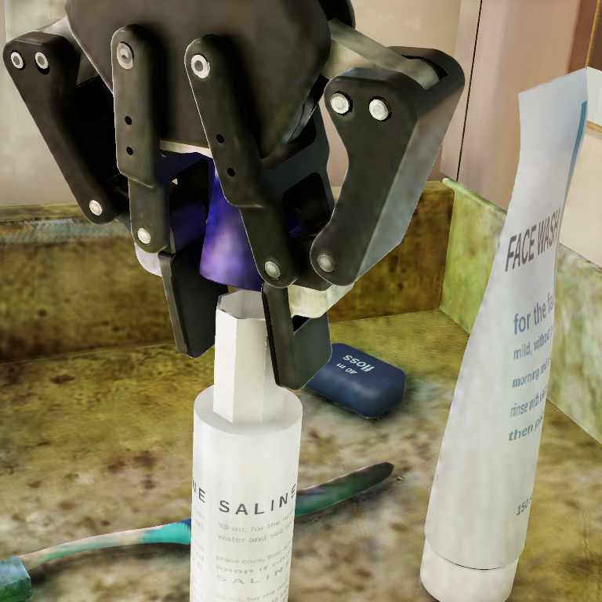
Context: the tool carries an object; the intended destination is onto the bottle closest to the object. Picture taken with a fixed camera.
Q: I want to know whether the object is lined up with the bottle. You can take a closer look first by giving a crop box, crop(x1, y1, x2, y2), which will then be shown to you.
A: crop(130, 170, 320, 360)
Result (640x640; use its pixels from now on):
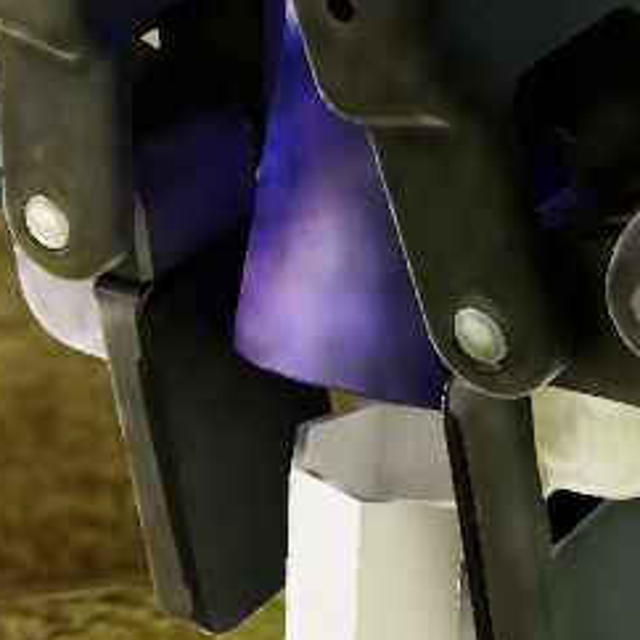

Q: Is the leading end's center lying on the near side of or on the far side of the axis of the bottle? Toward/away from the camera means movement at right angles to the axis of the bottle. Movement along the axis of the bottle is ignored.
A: Far side

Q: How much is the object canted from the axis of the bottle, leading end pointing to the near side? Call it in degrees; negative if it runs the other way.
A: 14

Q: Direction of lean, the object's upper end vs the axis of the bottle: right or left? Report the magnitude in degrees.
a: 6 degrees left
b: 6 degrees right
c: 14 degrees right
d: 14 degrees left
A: b

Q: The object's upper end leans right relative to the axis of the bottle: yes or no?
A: Yes
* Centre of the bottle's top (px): [415, 451]
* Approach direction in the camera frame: [-0.07, 0.91, 0.42]
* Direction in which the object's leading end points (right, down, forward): [-0.17, 0.97, 0.18]
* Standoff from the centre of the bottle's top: 7 mm
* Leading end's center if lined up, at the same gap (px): [419, 384]
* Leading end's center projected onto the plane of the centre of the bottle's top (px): [421, 441]
